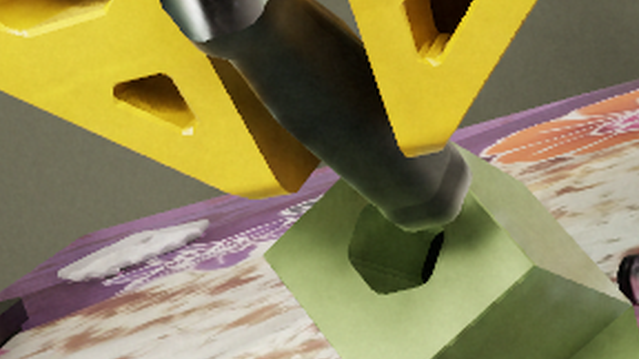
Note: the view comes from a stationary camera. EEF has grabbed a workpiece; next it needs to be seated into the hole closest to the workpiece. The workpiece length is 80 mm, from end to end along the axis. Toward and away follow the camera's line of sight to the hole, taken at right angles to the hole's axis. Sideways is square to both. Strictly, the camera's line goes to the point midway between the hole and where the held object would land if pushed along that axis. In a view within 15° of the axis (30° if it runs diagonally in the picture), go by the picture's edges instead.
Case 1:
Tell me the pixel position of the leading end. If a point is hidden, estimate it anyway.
[429, 190]
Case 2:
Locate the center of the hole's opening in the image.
[395, 243]
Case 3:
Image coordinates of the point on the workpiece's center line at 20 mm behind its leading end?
[365, 125]
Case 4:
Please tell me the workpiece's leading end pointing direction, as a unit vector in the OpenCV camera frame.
[0.40, 0.21, 0.89]
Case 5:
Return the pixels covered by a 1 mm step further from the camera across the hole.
8.3
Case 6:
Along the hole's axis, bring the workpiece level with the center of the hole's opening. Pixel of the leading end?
[460, 205]
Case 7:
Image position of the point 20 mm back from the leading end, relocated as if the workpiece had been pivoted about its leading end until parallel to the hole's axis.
[348, 153]
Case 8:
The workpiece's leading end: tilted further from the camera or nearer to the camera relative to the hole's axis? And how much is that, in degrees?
Further, 1 degree
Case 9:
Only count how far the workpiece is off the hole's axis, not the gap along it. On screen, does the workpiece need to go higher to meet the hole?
No
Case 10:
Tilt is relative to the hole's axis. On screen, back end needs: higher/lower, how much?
Lower, 8°
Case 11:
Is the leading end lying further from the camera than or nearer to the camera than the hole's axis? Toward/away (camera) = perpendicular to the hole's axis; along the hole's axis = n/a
Nearer
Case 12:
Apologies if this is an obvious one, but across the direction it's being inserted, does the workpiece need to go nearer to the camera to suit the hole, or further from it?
further
